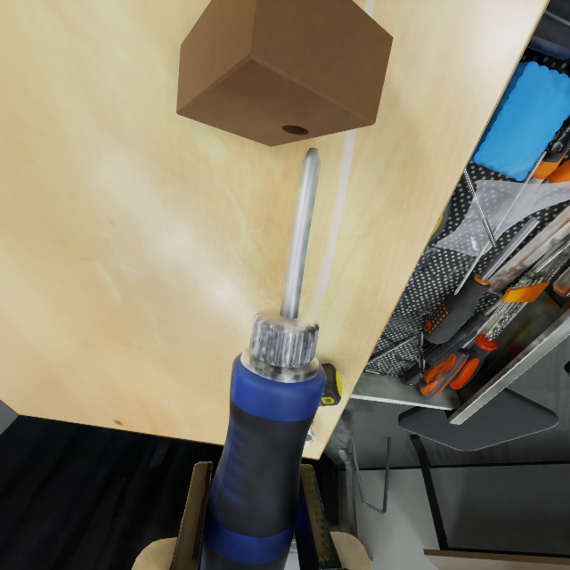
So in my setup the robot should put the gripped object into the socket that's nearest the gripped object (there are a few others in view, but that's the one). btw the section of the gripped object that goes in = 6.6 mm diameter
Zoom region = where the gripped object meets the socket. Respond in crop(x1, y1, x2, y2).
crop(250, 110, 390, 250)
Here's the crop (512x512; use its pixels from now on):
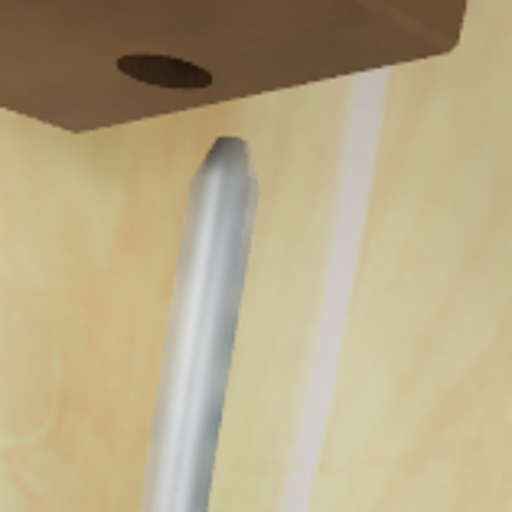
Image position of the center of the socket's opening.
[164, 72]
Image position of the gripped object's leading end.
[232, 142]
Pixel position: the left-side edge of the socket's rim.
[116, 64]
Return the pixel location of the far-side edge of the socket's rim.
[164, 87]
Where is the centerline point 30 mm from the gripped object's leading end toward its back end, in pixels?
[173, 474]
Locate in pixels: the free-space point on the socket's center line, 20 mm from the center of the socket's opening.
[129, 304]
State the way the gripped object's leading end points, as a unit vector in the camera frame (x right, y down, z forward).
[0.17, -0.98, -0.14]
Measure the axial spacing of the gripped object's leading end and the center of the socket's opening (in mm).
4.8 mm
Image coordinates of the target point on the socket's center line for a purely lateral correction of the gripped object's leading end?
[155, 129]
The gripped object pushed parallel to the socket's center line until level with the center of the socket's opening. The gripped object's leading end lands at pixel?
[242, 85]
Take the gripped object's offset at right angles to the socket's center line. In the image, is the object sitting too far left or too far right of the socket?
Right
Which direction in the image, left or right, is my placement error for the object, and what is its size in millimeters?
Right, 7.0 mm
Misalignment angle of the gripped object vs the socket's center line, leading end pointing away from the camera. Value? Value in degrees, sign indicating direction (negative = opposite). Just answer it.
5
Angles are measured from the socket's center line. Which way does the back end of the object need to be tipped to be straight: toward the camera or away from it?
The back end needs to be tipped away from the camera.
